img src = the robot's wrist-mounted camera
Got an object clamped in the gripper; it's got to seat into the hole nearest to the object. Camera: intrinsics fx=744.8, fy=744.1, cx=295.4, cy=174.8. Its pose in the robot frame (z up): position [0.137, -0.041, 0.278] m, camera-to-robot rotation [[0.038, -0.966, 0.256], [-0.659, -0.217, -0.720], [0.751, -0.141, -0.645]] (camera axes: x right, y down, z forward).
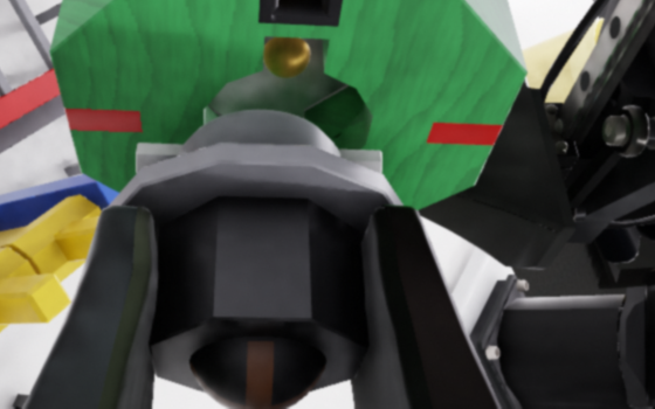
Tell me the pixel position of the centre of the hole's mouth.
(288, 126)
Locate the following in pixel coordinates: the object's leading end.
(260, 154)
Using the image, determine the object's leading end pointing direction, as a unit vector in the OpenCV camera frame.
[-0.02, -0.82, 0.57]
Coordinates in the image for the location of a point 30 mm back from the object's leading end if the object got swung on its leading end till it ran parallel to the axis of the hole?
(257, 345)
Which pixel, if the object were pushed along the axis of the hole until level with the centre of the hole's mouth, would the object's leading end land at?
(260, 126)
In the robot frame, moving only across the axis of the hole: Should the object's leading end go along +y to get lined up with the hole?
No
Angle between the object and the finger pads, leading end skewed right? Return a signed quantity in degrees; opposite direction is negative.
0
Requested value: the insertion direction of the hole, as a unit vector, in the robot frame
[0.93, -0.24, -0.28]
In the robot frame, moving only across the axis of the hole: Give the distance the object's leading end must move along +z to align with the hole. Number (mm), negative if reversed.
3.1
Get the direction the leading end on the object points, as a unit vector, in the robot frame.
[0.94, -0.22, -0.27]
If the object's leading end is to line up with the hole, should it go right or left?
Right
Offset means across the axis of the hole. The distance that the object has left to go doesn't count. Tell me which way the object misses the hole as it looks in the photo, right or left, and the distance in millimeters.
Left, 4.2 millimeters
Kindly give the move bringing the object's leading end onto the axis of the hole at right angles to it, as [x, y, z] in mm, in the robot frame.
[0.2, -2.8, 3.1]
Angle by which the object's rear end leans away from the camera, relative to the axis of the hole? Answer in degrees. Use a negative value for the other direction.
1
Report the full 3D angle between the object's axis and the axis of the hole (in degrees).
1 deg
